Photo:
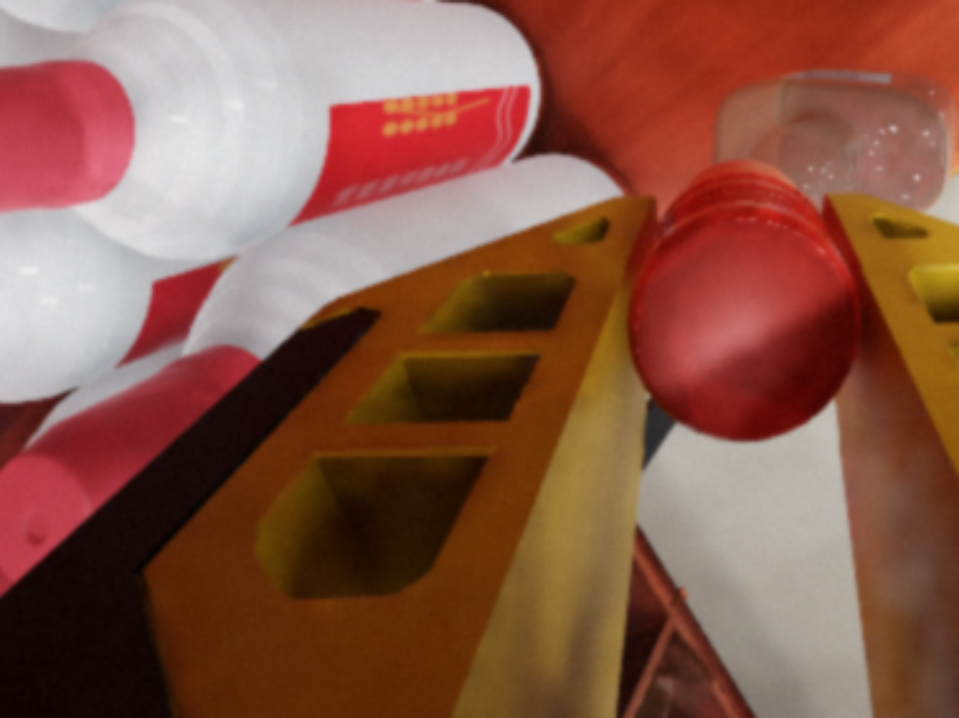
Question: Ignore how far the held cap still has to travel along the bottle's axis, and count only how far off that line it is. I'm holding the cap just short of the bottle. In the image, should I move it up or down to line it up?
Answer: up

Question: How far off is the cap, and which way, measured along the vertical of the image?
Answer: 1.9 mm toward the bottom

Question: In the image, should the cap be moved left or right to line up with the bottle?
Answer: Right

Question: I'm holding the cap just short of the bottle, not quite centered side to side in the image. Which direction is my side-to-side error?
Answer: Leftward.

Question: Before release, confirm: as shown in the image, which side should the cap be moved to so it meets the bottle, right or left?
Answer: Right

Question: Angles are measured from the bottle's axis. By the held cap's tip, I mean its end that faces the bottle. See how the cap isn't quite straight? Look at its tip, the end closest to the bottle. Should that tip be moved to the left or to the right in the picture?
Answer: Right

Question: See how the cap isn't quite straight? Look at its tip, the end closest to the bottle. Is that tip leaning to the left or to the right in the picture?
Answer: Left
